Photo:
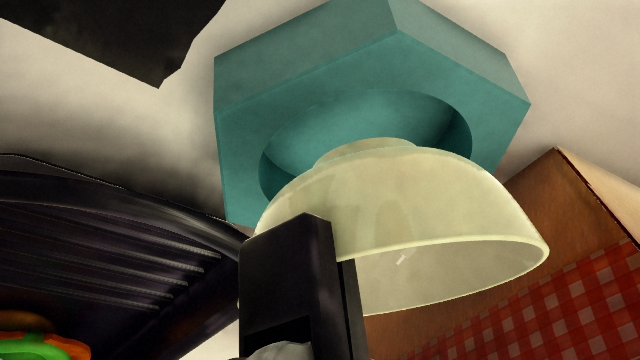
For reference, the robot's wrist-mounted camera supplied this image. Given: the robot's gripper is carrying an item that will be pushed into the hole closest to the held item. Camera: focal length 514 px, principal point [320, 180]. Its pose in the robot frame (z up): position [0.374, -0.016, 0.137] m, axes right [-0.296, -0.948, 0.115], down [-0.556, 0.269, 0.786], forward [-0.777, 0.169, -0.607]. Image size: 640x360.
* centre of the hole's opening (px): [365, 169]
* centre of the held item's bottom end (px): [365, 164]
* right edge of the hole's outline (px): [472, 145]
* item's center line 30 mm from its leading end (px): [385, 261]
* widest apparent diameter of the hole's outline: 217 px
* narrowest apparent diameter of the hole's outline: 134 px
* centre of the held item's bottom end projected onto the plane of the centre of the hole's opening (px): [357, 126]
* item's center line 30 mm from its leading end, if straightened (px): [384, 251]
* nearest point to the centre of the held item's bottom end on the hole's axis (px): [373, 205]
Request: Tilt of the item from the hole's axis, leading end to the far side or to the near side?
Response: near side
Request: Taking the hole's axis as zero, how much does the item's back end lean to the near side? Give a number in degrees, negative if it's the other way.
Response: -13.6
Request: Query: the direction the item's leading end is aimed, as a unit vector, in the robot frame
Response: [0.23, -0.04, -0.97]
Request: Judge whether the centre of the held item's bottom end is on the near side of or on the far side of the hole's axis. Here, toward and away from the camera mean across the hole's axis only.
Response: near side
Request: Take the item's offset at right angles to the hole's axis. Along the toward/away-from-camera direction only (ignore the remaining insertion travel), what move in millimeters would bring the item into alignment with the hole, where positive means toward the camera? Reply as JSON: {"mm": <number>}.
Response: {"mm": -23}
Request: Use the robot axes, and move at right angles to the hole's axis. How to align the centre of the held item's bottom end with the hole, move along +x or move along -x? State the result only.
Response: -x
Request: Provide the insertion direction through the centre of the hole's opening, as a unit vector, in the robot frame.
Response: [0.00, 0.00, -1.00]
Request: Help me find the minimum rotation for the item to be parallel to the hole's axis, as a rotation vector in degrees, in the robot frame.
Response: [2, 13, 0]
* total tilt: 13.6°
